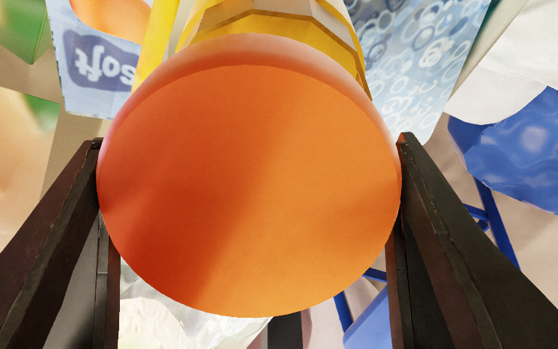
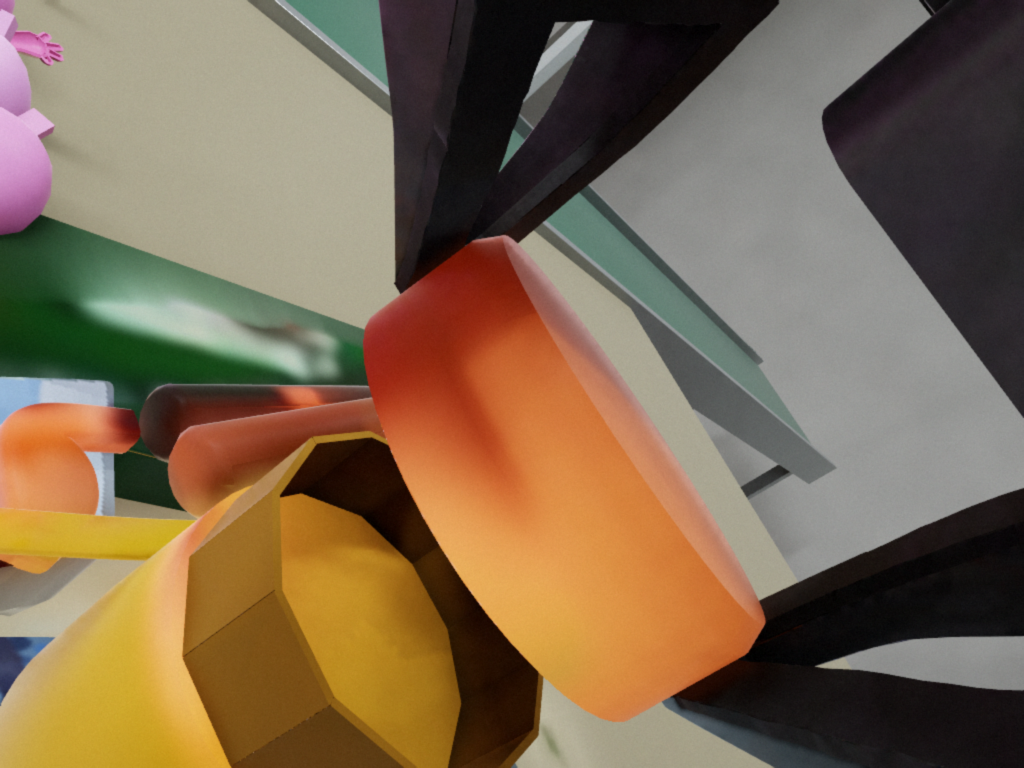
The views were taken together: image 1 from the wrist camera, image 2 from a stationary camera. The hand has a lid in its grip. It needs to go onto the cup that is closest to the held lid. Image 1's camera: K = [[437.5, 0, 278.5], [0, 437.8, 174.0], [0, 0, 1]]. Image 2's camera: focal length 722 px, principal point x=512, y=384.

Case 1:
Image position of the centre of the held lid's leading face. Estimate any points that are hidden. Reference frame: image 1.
x=253, y=165
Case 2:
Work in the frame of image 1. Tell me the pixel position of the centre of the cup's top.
x=269, y=112
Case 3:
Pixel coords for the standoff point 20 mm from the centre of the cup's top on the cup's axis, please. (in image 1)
x=269, y=149
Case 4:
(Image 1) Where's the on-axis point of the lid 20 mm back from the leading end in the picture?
x=251, y=204
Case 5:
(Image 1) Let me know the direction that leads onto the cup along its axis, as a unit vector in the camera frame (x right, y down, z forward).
[-0.01, -0.61, 0.79]
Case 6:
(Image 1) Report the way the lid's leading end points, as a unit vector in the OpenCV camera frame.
[-0.04, -0.47, 0.88]
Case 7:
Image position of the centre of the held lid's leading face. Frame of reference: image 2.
x=508, y=499
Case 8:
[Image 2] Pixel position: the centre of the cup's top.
x=426, y=586
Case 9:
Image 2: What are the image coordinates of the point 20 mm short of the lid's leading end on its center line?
x=616, y=430
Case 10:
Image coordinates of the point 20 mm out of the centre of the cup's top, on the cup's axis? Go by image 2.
x=514, y=528
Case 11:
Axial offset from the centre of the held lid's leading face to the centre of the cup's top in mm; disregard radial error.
23.4 mm
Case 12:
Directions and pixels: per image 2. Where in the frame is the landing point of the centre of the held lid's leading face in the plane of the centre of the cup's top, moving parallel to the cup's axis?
x=403, y=570
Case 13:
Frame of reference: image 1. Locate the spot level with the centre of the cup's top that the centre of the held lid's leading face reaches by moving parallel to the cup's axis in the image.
x=255, y=120
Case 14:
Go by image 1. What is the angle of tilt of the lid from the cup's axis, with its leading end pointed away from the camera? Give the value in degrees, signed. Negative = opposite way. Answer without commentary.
10
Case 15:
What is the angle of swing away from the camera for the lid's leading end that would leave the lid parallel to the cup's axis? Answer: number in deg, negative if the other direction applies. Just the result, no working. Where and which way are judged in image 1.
-10
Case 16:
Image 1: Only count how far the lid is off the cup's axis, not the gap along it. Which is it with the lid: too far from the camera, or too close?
Too far from the camera, 3.2 mm.
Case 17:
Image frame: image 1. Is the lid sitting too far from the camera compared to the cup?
Yes
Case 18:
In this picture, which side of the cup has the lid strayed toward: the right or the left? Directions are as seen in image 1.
It has strayed toward the left.
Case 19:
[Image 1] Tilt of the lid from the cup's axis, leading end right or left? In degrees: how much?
Left, 1°
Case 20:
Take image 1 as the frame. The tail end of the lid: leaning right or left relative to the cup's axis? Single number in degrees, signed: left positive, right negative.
-1
